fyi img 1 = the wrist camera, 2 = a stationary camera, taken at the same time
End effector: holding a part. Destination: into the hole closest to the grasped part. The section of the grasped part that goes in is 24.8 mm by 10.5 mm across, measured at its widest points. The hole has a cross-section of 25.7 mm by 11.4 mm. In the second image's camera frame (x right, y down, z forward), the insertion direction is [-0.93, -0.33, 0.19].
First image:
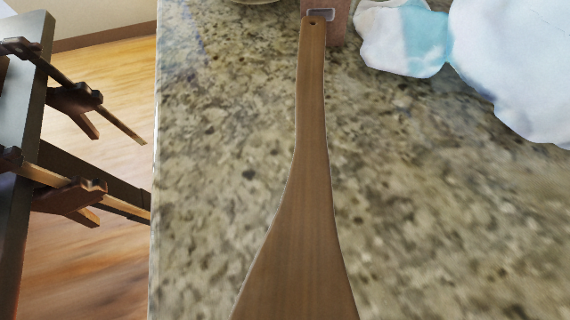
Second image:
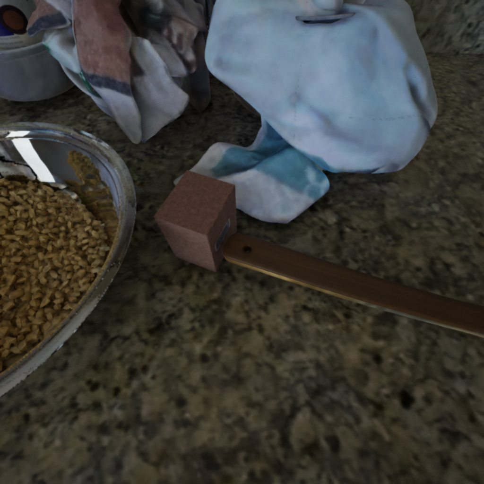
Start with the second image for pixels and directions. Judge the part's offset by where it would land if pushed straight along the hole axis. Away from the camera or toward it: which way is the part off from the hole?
toward
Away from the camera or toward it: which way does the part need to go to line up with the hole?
away
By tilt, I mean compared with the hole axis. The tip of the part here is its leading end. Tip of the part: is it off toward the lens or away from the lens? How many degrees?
Away from the lens, 6°
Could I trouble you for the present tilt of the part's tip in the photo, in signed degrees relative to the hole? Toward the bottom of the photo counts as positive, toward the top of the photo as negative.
+2°
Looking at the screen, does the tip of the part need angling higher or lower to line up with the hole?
Higher
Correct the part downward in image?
No
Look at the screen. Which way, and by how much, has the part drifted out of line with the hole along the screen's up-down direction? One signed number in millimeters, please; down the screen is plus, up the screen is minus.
+6.9 mm
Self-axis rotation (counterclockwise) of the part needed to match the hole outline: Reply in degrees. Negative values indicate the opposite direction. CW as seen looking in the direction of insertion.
1
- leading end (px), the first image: [313, 19]
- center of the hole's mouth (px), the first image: [320, 15]
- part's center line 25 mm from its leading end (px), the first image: [313, 31]
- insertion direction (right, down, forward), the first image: [0.07, -0.89, 0.46]
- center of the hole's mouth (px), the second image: [222, 234]
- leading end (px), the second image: [226, 244]
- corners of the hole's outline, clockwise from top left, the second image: [228, 219], [229, 226], [216, 250], [215, 244]
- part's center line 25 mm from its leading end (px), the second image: [254, 253]
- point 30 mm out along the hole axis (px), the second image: [256, 246]
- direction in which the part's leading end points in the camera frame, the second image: [-0.91, -0.28, 0.29]
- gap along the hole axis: 6.0 mm
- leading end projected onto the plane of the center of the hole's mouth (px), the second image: [219, 242]
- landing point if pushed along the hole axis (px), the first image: [313, 16]
